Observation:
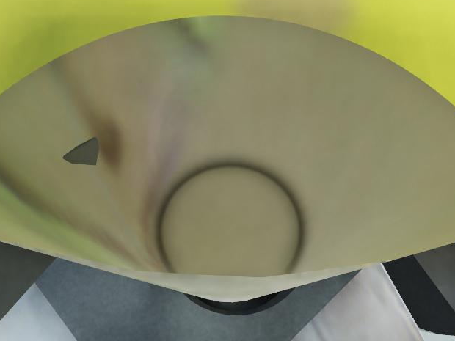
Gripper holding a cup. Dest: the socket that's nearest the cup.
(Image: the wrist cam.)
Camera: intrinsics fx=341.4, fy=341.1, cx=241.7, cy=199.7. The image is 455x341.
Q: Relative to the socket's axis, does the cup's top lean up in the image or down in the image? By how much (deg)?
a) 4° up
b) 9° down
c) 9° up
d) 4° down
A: c

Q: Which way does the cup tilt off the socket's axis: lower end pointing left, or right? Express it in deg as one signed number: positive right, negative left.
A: 0

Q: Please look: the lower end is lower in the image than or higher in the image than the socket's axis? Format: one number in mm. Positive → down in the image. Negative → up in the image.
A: -0.4

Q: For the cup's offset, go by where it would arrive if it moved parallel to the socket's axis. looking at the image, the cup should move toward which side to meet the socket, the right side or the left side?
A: the right side

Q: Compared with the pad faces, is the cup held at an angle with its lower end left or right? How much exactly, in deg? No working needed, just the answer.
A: Left, 3°
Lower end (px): (230, 226)
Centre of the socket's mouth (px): (237, 235)
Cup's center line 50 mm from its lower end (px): (231, 151)
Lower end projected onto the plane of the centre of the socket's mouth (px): (230, 234)
